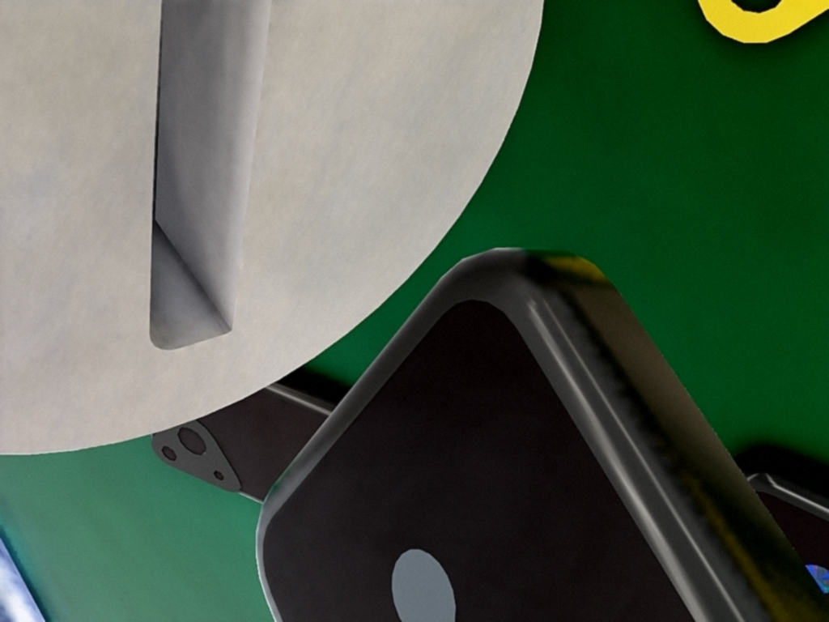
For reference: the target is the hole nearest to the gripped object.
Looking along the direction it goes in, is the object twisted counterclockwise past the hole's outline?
No.

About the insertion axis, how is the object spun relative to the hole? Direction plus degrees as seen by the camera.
CW 14.3°

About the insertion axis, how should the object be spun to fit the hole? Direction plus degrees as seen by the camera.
CCW 14.3°

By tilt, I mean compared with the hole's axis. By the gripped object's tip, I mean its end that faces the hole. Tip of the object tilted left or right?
Right

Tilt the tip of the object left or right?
Left

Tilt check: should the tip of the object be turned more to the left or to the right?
left

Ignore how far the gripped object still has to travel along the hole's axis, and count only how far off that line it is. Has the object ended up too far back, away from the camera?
Yes

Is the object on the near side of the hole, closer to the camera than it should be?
No

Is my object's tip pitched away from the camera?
No.

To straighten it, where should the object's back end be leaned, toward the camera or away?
It should be leaned toward the camera.

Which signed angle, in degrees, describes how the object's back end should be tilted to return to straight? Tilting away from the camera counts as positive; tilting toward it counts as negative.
-5.6°
